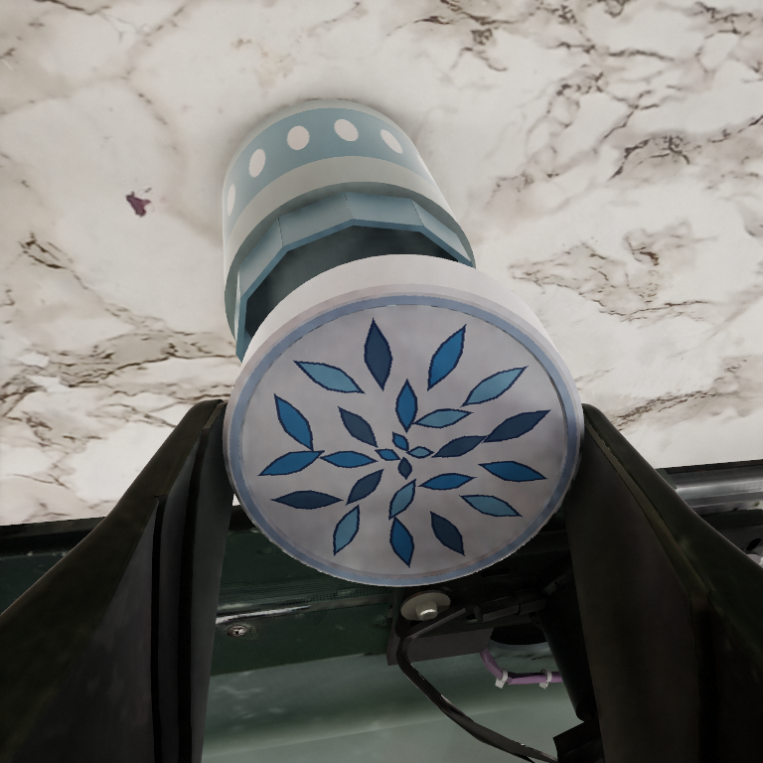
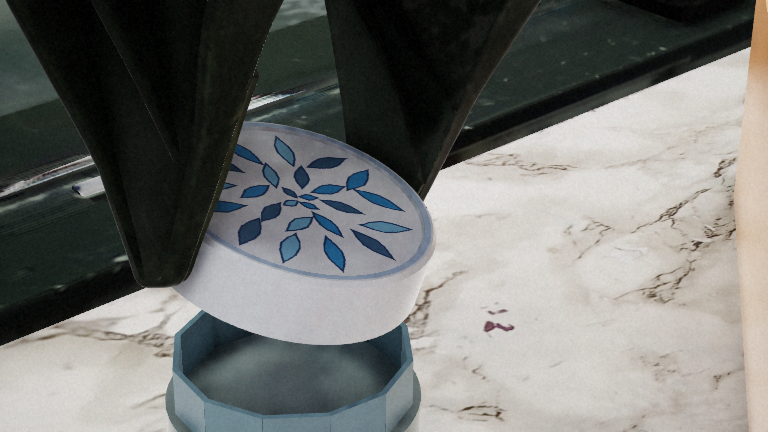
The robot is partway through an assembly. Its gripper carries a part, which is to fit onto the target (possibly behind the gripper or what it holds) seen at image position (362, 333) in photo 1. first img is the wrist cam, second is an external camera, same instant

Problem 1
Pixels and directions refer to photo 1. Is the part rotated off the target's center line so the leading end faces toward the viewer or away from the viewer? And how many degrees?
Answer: Away, 15°
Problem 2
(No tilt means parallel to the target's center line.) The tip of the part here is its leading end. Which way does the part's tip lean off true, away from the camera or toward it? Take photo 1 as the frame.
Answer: Away
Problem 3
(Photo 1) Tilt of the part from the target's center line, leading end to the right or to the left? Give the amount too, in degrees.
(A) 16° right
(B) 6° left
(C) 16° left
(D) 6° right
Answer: D
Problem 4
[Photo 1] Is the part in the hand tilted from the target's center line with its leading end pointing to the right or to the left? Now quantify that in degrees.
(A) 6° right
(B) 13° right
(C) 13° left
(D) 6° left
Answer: A
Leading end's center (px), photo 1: [400, 411]
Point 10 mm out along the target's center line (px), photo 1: [370, 361]
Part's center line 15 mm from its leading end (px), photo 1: [403, 454]
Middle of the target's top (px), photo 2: [292, 347]
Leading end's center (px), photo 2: [281, 254]
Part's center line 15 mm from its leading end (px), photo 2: [298, 200]
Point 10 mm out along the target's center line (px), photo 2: [292, 311]
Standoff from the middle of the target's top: 26 mm
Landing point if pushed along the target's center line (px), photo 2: [284, 352]
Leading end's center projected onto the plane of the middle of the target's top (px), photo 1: [375, 331]
